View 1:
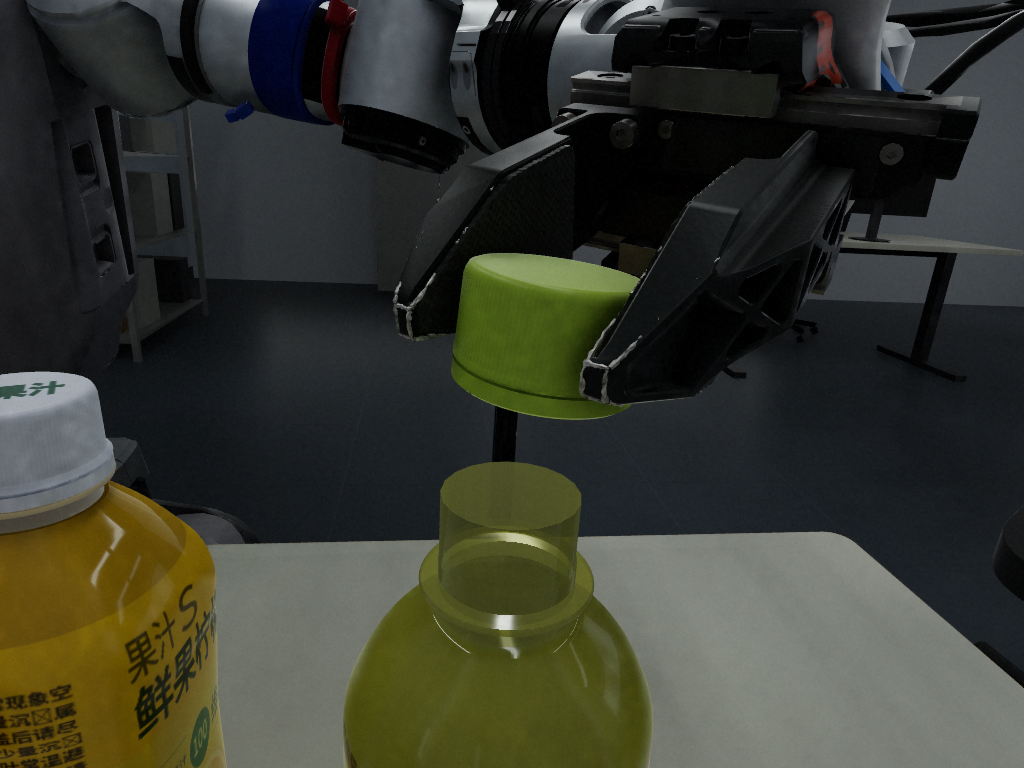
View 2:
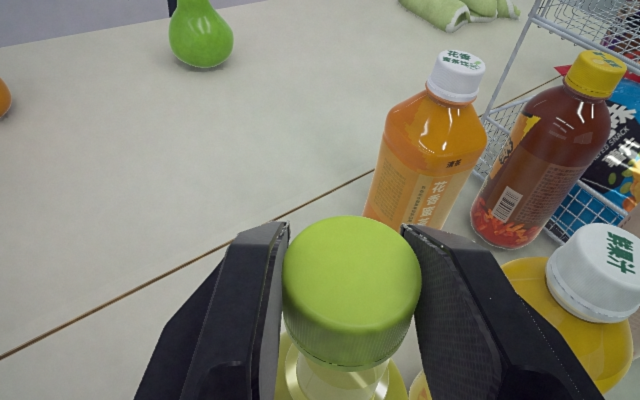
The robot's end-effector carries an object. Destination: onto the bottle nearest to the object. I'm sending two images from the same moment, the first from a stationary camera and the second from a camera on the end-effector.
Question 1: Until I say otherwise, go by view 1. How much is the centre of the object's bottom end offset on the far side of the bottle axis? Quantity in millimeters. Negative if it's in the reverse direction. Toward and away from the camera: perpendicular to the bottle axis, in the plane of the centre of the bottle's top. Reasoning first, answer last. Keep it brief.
View 1: lower end at [541, 383], bottle at [511, 492]
View 2: lower end at [345, 309], bottle at [346, 344]
Let g be the gap along the axis, d the offset away from view 1's camera, and s the offset to the right in view 1
s ≈ 3.8 mm
In view 1 it looks 17.5 mm out along the axis: 0.88 g + 0.47 d - 0.01 s = 17.5
In view 2 it looks 7.0 mm out along the axis: 0.46 g - 0.58 d - 0.67 s = 7.0
Solving: g = 20.2 mm, d = -0.5 mm
Answer: -0.5
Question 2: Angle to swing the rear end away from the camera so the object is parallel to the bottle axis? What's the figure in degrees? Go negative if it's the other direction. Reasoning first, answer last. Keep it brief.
If it were straight, the object would be seen about 72° from end-on
It's seen about 71° from end-on
Its rear end leans 72 - 71 = 1° closer to the camera, so its lower end points farther from the camera
Answer: 1
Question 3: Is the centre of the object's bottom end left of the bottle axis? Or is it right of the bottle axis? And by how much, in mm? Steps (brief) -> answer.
Lower end at [541, 383], bottle at [511, 492]
Gap along the axis ≈ 20.2 mm
Pushed straight on, it lands at [533, 494]
Its miss has a component of 22.2 px right
Scale that way ≈ 5.84 px/mm
Offset = 22.2 / 5.84 = 3.8 mm
Answer: 3.8 mm right
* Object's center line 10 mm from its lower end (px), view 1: [551, 323]
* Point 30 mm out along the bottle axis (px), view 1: [522, 321]
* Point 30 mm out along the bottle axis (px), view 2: [367, 282]
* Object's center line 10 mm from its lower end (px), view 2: [348, 286]
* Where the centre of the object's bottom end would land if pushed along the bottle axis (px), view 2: [333, 348]
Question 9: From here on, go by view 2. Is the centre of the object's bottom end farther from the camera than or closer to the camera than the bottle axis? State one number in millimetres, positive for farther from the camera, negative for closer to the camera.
-2.5
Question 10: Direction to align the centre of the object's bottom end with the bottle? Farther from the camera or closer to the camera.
Farther
